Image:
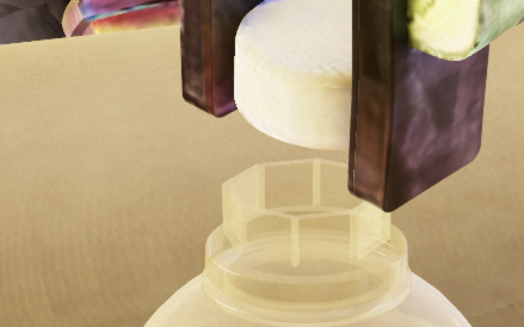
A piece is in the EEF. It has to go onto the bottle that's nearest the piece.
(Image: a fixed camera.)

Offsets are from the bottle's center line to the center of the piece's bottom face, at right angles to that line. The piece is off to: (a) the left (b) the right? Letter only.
b
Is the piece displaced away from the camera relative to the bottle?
Yes
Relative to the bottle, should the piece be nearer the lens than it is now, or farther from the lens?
Nearer
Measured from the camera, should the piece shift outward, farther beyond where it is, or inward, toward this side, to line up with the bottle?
Inward
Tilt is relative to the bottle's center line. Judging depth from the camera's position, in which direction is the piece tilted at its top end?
Toward the camera's position
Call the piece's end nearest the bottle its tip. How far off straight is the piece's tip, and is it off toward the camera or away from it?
13°, away from the camera
